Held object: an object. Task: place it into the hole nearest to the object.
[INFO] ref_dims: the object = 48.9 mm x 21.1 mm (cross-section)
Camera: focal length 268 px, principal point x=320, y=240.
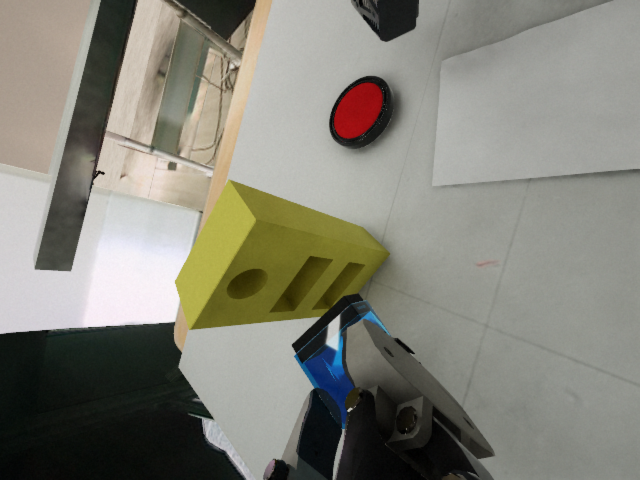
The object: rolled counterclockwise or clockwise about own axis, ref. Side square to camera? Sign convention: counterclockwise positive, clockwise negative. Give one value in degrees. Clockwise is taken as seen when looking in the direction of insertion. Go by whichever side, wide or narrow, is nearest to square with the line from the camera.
32
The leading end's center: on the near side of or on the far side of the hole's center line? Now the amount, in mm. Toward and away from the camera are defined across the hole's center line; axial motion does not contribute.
11.3 mm to the near side
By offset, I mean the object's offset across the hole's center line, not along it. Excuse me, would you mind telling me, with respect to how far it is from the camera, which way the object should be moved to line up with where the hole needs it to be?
Farther from the camera
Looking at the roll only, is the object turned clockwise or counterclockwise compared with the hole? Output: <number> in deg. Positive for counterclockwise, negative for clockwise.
-2
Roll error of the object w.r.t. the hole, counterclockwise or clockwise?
clockwise
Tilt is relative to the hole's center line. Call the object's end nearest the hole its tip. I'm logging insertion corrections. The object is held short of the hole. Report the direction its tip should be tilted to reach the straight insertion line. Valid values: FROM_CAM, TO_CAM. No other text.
FROM_CAM
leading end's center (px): x=324, y=318
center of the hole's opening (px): x=301, y=286
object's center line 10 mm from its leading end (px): x=333, y=333
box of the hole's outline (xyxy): [268, 255, 333, 312]
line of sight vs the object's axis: 78 deg
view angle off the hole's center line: 60 deg
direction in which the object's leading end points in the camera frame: [-0.55, -0.72, 0.43]
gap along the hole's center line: 32.9 mm
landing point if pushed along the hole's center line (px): x=296, y=278
